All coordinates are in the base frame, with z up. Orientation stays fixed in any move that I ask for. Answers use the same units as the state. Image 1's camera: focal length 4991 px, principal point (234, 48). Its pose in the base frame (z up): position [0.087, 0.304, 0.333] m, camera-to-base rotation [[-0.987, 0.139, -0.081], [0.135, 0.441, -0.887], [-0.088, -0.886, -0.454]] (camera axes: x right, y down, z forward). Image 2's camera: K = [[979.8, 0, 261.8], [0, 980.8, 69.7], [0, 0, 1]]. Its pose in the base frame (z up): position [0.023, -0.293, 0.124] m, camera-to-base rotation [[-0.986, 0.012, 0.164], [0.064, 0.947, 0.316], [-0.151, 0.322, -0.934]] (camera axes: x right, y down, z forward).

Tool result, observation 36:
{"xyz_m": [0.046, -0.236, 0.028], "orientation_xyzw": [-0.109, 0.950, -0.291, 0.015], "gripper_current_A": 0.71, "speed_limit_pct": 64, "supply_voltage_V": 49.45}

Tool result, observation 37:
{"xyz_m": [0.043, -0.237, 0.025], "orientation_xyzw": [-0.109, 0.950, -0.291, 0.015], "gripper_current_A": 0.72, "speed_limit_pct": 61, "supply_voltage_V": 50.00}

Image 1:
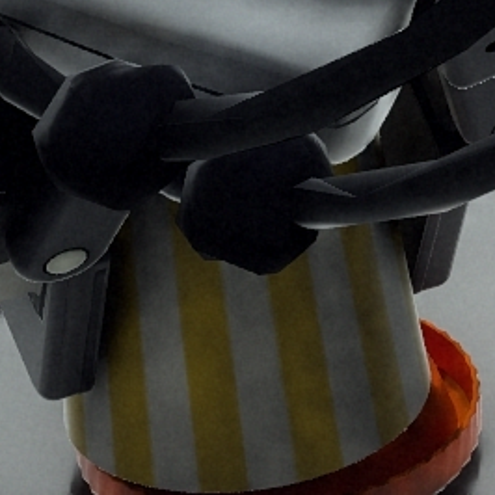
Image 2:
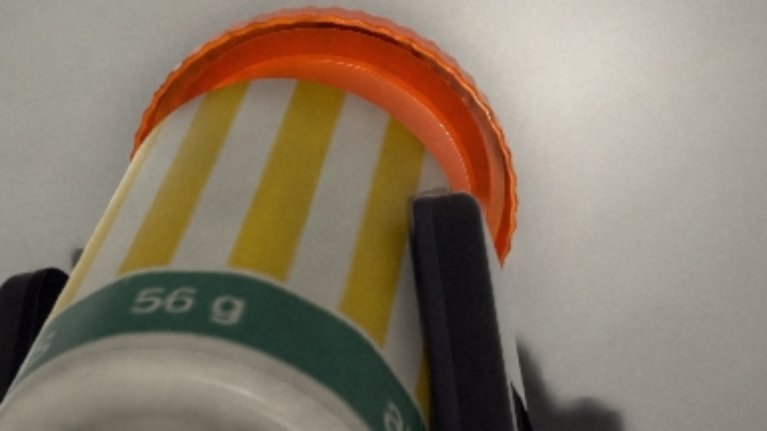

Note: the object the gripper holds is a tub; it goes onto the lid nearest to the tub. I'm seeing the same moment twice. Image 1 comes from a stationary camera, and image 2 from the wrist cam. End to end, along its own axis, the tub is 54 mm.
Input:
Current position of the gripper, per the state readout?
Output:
[0.043, -0.237, 0.025]

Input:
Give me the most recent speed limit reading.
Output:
61%

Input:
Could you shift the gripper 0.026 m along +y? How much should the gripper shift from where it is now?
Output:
[0.000, 0.026, 0.000]

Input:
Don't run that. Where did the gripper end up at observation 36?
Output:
[0.046, -0.236, 0.028]

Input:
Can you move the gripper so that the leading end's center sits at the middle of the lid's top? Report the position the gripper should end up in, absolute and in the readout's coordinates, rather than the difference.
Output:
[0.039, -0.241, 0.023]
